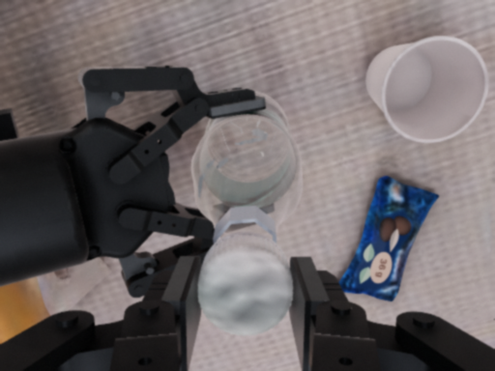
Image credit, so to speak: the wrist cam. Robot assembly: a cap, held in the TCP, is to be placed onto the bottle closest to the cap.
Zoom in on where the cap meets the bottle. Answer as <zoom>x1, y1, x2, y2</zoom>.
<zoom>190, 180, 330, 320</zoom>
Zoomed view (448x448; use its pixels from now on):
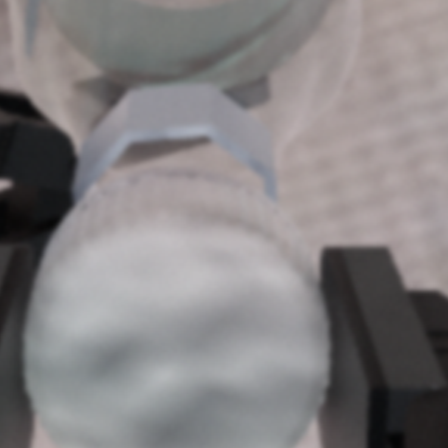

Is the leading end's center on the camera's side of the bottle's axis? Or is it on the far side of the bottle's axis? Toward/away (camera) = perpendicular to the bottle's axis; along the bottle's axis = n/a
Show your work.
Leading end at [177, 299], bottle at [177, 219]
Gap along the axis ≈ 15.0 mm
Pushed straight on, it lands at [178, 235]
Its miss has a component of 16.4 px away from the camera
Scale that way ≈ 7.36 px/mm
Offset = 16.4 / 7.36 = 2.2 mm
=> far side

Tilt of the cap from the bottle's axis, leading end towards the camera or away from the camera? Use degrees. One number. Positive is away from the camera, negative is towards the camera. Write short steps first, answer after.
If it were straight, the cap would be seen about 30° from end-on
It's seen about 22° from end-on
Its rear end leans 30 - 22 = 8° towards the camera, so its leading end points away from the camera
=> 8

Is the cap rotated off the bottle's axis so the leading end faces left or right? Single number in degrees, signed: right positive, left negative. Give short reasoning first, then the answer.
Leading end at [177, 299]
10 mm back along its center line: [176, 335]
If it were straight, that would be at [175, 348]
The difference has a component of 0.8 px right
At about 9.54 px/mm, that's 0.8 / 9.54 = 0.1 mm
Its rear end leans asin(0.1 / 10) = 1° that way, so its leading end points left
=> -1
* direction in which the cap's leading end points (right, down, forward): [0.00, -0.19, 0.98]
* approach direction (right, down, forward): [0.01, -0.33, 0.94]
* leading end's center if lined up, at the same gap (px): [175, 281]
